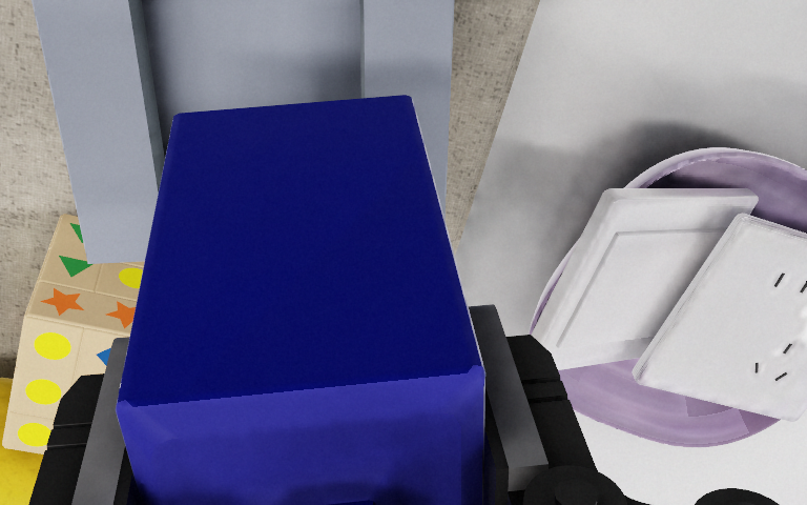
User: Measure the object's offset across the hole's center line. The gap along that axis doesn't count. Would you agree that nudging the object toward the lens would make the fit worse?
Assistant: No
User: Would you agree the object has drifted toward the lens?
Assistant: No
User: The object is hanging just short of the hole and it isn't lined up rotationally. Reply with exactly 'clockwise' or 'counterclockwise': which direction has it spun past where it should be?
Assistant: counterclockwise
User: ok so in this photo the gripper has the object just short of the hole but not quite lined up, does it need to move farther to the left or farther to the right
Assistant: farther to the left
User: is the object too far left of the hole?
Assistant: no
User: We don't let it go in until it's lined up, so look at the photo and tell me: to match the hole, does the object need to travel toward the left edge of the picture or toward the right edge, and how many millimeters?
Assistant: Toward the left edge, 10.8 mm
